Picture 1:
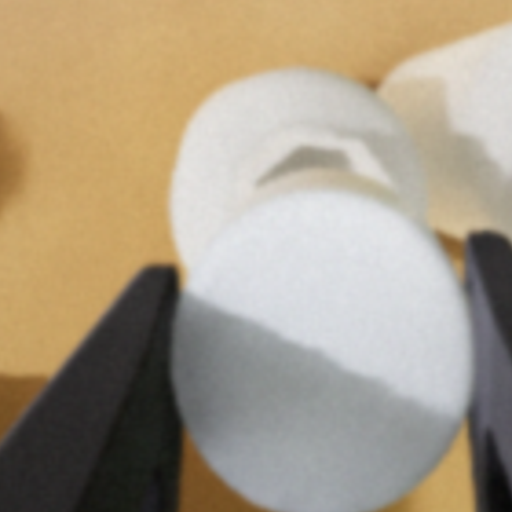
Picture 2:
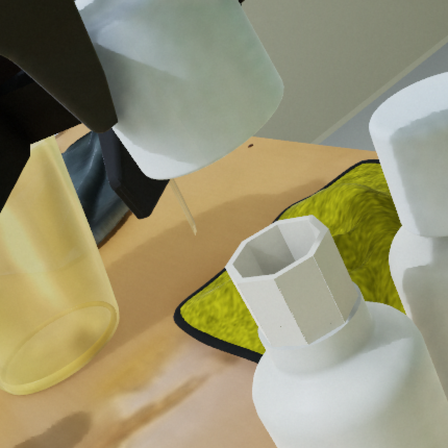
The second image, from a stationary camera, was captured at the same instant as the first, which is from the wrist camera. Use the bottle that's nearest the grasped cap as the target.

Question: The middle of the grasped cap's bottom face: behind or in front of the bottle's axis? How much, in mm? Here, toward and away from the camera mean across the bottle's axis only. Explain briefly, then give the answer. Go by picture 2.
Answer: Leading end at [212, 127], bottle at [276, 247]
Gap along the axis ≈ 25.8 mm
Pushed straight on, it lands at [279, 263]
Its miss has a component of 15.9 px toward the viewer
Scale that way ≈ 2.71 px/mm
Offset = 15.9 / 2.71 = 5.9 mm
=> 5.9 mm in front
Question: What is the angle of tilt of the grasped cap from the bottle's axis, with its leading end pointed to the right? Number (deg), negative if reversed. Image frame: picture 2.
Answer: 5
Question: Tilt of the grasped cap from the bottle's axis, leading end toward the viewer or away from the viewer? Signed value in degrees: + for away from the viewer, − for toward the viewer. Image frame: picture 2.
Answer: 2
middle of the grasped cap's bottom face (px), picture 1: [324, 304]
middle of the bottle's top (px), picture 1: [320, 218]
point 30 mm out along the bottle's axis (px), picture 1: [350, 248]
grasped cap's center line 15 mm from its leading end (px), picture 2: [156, 37]
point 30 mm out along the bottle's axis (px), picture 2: [198, 89]
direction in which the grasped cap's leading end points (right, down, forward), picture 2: [0.45, 0.63, 0.63]
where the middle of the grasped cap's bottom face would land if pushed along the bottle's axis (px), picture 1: [302, 268]
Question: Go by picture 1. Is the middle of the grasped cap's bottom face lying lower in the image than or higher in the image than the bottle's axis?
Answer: lower
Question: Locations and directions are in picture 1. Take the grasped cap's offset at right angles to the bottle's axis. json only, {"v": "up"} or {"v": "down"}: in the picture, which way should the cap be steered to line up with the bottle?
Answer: {"v": "up"}
